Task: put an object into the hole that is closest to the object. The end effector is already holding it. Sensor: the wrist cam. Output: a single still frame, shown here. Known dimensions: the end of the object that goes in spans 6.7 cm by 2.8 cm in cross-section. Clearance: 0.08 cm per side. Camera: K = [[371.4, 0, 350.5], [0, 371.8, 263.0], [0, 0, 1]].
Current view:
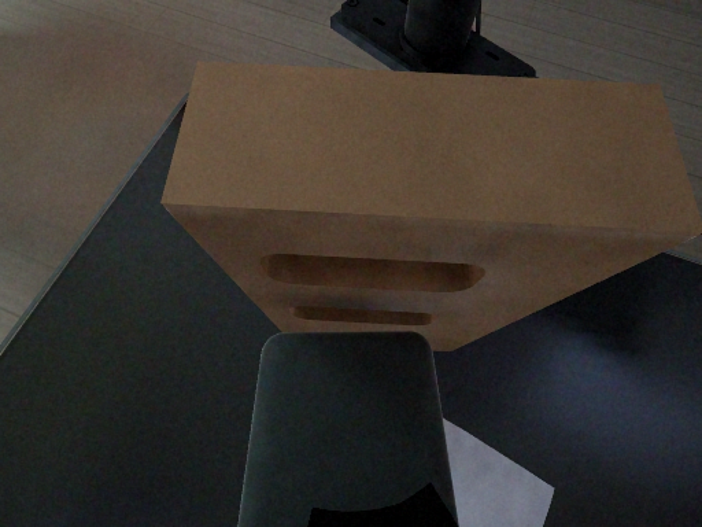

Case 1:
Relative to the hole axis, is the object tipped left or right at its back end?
right

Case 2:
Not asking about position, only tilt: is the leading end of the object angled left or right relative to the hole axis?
left

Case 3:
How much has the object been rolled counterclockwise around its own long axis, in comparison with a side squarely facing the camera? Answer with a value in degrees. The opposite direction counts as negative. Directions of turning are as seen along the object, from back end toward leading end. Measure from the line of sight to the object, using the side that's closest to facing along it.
0

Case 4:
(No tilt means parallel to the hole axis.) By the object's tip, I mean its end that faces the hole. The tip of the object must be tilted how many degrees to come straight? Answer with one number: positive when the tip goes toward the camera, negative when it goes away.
+16°

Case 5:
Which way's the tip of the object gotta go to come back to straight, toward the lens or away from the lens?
Toward

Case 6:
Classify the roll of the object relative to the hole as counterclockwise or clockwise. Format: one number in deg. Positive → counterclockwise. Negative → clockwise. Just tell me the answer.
+1

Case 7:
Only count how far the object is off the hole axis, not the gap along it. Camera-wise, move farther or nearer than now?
Farther

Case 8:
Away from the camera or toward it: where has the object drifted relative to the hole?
Toward it
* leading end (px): (347, 339)
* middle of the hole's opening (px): (362, 316)
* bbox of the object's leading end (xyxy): [273, 327, 420, 349]
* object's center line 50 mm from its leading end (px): (348, 476)
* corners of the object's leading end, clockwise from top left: (273, 328), (420, 327), (414, 348), (280, 349)
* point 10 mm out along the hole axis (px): (361, 337)
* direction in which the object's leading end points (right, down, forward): [-0.01, -0.80, 0.59]
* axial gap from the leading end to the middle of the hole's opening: 13.8 mm
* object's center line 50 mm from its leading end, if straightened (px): (339, 474)
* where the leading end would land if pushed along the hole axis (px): (349, 306)
